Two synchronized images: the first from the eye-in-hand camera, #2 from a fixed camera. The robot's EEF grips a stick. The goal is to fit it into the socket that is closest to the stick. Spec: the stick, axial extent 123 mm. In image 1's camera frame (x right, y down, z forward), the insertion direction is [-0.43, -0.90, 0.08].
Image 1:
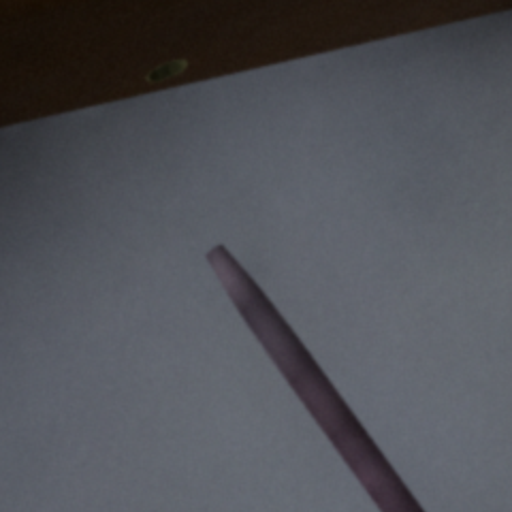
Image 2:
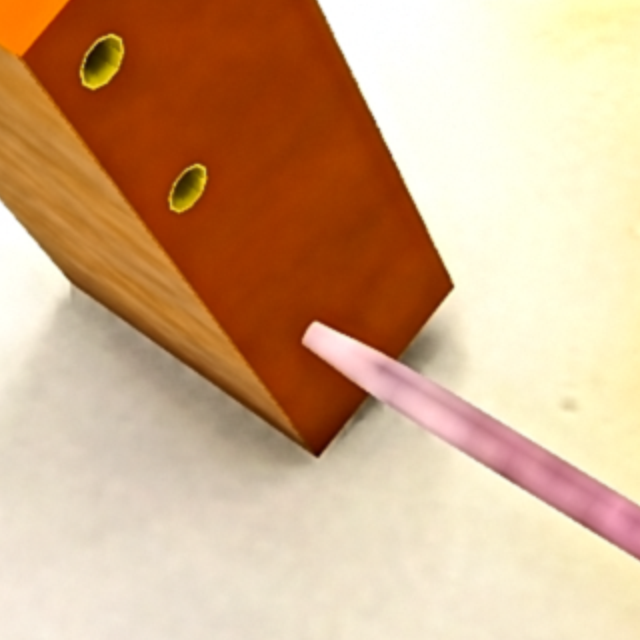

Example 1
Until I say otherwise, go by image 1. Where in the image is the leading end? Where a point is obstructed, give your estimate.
(213, 250)
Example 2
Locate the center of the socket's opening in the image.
(166, 71)
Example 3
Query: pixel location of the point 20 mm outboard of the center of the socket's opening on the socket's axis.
(234, 216)
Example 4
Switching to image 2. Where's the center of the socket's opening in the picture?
(188, 188)
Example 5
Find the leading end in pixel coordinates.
(309, 332)
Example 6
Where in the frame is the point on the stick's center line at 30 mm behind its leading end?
(576, 494)
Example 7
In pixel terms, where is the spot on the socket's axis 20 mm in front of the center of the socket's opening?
(334, 284)
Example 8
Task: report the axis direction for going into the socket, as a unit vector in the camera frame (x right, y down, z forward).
[-0.72, -0.51, 0.46]
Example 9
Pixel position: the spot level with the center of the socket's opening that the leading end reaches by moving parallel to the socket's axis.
(149, 223)
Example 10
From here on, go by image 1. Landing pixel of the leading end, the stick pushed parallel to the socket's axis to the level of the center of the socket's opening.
(142, 93)
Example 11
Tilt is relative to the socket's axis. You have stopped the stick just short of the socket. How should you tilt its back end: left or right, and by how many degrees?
Left, 11°
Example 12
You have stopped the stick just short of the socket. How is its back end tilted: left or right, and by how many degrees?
Right, 11°
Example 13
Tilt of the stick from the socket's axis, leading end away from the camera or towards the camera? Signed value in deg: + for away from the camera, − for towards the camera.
-1
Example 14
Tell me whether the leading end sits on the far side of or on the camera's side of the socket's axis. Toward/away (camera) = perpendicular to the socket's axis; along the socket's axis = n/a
Far side
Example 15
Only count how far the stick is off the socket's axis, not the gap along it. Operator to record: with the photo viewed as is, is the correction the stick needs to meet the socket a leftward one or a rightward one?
Rightward
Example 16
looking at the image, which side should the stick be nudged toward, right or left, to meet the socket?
right
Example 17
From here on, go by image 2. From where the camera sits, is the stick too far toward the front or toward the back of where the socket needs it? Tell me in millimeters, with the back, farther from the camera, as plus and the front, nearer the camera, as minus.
-3 mm
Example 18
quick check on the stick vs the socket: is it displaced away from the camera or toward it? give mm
toward the camera, 3 mm
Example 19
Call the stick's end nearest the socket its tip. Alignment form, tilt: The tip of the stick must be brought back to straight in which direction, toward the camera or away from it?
The tip must be brought back 11° away from the camera.
